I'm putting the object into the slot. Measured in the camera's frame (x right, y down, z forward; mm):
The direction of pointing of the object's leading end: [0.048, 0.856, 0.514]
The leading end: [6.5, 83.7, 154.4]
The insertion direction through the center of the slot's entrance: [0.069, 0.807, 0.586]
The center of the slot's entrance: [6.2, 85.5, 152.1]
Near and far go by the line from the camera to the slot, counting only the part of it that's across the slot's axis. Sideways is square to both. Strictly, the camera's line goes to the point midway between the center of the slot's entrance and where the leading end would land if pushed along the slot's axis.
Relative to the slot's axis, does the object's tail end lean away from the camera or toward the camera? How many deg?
Away, 4.9°

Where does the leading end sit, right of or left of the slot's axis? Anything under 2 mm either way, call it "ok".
ok

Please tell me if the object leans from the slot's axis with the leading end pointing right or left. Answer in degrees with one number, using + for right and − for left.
-1.4

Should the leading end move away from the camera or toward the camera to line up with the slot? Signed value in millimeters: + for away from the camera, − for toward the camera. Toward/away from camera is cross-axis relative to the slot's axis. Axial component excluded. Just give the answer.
-3
